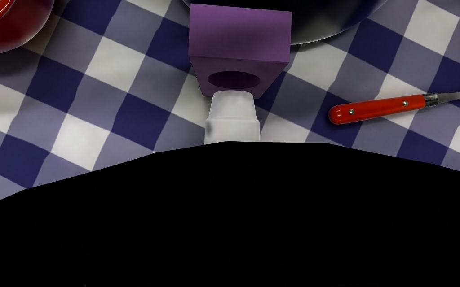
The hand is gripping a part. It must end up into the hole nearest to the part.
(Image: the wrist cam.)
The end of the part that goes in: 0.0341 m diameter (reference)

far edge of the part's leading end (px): [232, 96]
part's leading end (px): [233, 93]
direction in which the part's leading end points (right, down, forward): [0.02, -1.00, -0.09]

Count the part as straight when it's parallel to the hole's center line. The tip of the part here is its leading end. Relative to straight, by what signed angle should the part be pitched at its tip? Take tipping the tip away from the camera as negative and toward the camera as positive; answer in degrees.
-5°
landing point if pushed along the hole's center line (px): [233, 82]
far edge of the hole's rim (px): [233, 88]

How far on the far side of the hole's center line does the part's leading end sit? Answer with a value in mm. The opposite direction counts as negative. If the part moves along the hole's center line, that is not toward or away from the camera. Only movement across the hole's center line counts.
3
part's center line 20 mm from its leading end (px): [232, 120]

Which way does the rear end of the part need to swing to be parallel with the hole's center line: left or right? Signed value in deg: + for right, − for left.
-1
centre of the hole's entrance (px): [234, 81]
